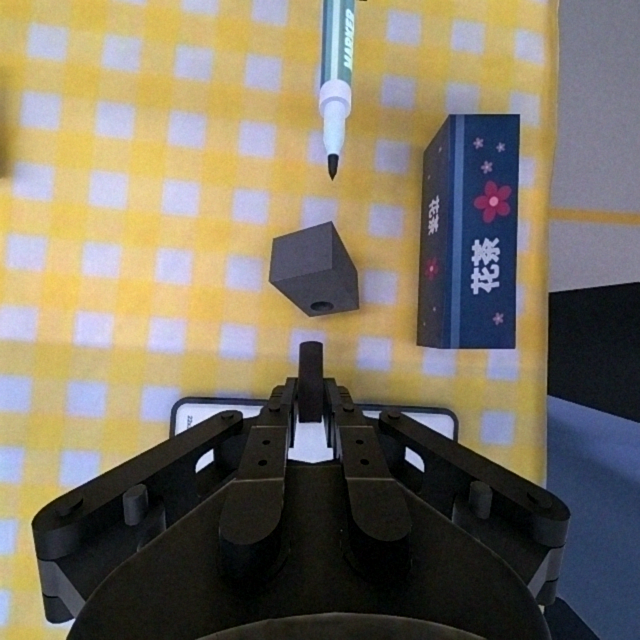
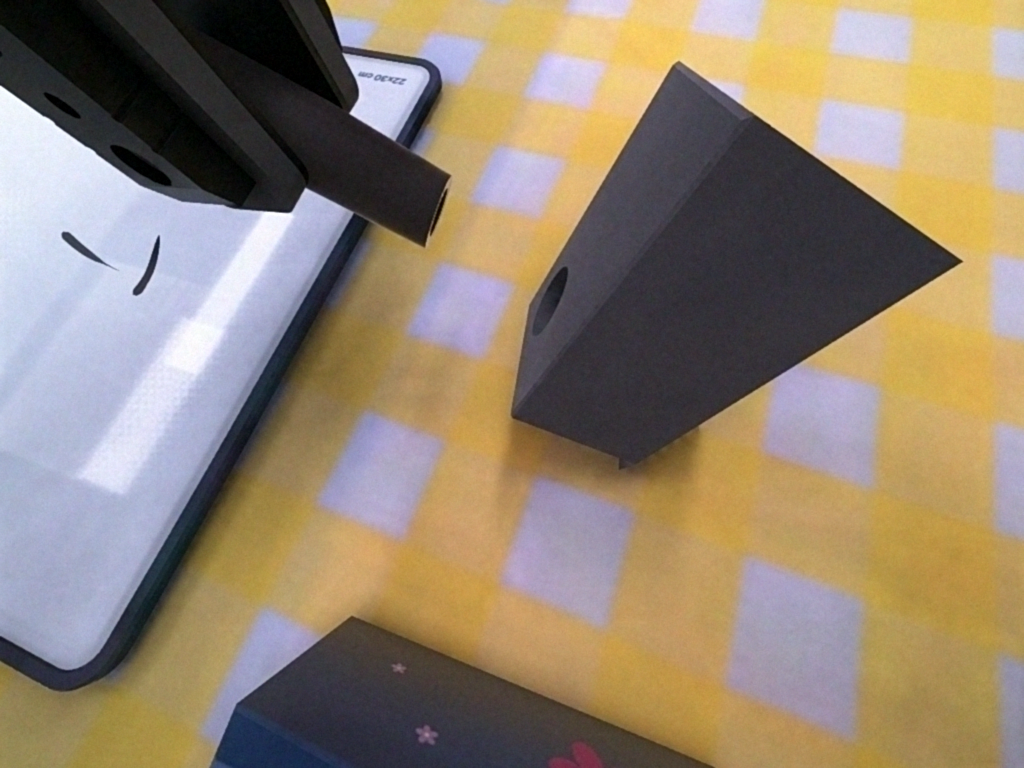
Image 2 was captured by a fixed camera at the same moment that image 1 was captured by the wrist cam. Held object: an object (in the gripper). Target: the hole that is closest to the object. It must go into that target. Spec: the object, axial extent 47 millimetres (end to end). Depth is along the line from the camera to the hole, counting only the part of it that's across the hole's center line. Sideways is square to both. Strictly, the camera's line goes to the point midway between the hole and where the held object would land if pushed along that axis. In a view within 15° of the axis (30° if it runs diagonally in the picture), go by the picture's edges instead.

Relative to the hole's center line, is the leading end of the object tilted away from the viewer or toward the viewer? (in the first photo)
Away

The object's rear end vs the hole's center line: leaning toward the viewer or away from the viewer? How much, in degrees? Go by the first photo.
4.9° toward

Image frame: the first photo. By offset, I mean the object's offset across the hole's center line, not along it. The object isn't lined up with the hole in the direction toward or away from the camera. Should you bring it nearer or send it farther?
Farther

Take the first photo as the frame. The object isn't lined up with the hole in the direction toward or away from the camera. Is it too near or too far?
Too near

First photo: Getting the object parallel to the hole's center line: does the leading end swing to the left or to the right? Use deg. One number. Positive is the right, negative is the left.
1.1
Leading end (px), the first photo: [311, 344]
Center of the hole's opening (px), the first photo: [322, 306]
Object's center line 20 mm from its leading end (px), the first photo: [310, 375]
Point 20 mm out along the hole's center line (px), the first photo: [321, 333]
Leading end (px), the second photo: [440, 213]
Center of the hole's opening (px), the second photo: [549, 301]
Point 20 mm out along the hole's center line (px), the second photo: [464, 261]
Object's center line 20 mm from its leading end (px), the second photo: [339, 158]
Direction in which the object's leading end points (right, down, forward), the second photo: [0.88, 0.36, 0.31]
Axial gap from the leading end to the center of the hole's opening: 27.9 mm
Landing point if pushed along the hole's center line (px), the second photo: [560, 272]
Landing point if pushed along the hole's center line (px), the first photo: [312, 305]

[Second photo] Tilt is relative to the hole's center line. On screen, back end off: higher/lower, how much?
Higher, 2.0°

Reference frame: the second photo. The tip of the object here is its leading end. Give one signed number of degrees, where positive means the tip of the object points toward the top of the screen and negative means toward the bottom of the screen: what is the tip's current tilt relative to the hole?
-2.0
